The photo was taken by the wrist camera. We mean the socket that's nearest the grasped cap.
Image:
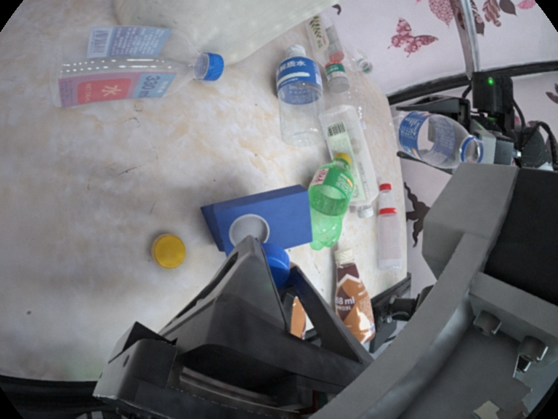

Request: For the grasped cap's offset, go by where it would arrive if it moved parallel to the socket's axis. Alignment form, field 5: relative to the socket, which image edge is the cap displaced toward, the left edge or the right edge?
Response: Right edge
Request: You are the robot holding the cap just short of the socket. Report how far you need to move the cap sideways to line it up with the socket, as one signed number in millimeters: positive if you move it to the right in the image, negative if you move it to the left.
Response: -3.8 mm
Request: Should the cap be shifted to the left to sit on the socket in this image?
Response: Yes
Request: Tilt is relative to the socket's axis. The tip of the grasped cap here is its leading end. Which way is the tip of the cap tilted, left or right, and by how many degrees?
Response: Right, 17 degrees
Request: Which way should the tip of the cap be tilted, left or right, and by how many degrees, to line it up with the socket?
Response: Left, 17 degrees
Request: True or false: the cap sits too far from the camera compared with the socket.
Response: False
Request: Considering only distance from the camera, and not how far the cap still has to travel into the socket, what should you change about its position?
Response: Move it farther from the camera
